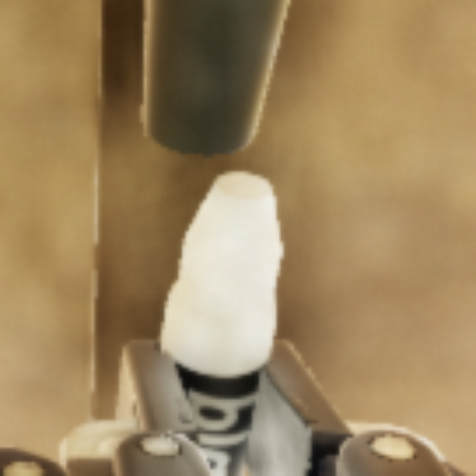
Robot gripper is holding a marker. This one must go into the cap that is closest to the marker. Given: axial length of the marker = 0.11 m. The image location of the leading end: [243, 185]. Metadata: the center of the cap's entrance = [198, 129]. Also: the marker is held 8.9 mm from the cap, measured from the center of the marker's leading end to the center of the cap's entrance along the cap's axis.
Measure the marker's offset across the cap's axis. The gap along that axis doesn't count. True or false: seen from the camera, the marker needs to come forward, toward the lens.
True
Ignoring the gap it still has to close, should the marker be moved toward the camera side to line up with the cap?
Yes
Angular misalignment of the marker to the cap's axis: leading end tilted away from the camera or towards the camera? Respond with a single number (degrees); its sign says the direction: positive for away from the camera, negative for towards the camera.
-0.5
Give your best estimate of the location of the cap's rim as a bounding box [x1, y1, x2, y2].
[144, 107, 252, 153]
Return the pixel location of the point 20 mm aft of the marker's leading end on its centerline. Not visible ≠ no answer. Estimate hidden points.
[223, 299]
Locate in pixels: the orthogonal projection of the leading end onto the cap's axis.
[190, 186]
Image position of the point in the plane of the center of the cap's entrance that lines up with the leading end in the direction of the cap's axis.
[253, 129]
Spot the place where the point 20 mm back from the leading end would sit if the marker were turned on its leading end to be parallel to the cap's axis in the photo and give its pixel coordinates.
[223, 299]
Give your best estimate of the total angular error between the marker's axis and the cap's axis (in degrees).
0.5
